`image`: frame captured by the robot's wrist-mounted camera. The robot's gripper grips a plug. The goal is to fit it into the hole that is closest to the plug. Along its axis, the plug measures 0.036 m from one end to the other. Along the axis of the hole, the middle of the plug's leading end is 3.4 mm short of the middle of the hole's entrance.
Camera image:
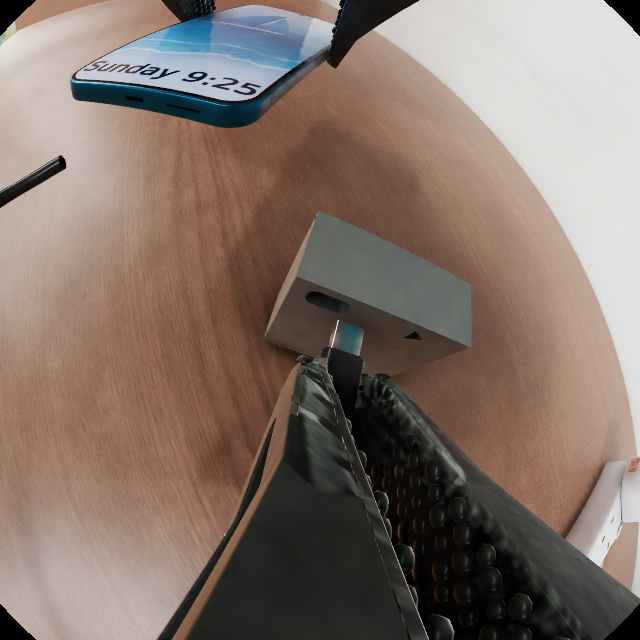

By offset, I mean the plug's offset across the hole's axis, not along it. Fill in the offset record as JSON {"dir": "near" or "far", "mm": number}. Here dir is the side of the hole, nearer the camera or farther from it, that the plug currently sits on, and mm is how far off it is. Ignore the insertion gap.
{"dir": "far", "mm": 3}
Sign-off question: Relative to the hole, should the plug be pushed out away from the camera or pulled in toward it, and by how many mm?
In toward the camera, 3 mm
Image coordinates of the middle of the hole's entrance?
(328, 303)
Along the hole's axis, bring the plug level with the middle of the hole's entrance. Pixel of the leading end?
(352, 313)
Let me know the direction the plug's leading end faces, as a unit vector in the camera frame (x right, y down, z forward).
[0.24, -0.89, 0.38]
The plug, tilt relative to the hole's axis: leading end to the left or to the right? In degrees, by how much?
0°
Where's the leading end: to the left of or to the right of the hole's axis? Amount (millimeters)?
Right, 7 mm
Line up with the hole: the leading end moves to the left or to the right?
Left
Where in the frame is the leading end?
(349, 325)
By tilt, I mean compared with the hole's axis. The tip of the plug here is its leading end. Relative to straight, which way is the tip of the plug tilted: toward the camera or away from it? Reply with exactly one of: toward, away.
toward
